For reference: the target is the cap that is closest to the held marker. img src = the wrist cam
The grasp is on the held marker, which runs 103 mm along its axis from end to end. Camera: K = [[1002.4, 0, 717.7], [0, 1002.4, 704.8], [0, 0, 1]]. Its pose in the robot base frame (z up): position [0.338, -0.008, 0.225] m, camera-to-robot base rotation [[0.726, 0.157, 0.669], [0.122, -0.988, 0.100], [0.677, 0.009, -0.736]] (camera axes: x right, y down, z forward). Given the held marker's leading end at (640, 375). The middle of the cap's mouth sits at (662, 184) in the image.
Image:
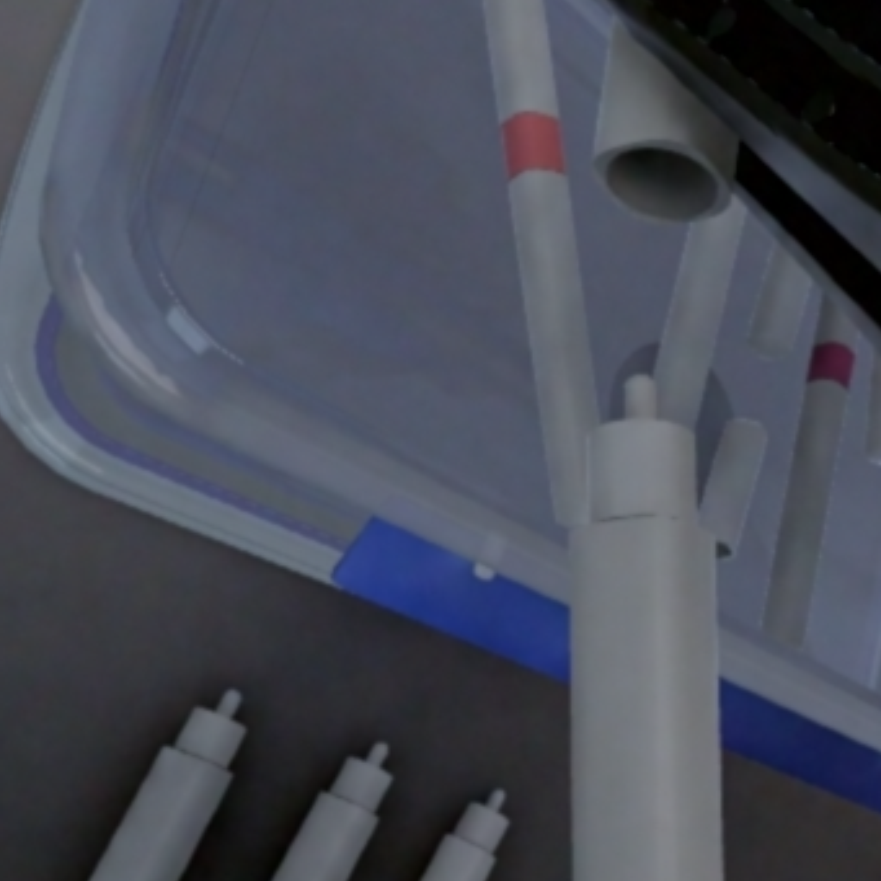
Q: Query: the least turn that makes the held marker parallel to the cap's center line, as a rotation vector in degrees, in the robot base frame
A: [5, 0, -7]
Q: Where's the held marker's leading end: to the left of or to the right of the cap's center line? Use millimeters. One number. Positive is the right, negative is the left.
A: 0.4
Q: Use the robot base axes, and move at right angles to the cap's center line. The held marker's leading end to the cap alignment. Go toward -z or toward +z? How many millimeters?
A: 0.3 mm +z
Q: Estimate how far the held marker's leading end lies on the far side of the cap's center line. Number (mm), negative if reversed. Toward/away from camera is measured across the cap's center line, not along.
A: 0.7
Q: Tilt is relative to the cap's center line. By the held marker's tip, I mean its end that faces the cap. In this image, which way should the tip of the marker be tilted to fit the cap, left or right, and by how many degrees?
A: Right, 8 degrees
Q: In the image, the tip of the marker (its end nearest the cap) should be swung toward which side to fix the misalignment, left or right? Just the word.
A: right
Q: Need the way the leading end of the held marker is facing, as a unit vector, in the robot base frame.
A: [-0.12, 0.99, -0.08]
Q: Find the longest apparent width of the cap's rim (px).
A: 115
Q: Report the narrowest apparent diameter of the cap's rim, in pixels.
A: 68
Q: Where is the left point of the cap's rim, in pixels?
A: (604, 173)
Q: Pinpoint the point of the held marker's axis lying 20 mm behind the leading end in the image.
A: (643, 580)
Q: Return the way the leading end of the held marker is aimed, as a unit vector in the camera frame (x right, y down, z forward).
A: [-0.02, -1.00, 0.08]
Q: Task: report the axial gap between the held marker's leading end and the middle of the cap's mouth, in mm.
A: 19.0
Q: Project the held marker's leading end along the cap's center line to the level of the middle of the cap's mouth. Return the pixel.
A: (665, 189)
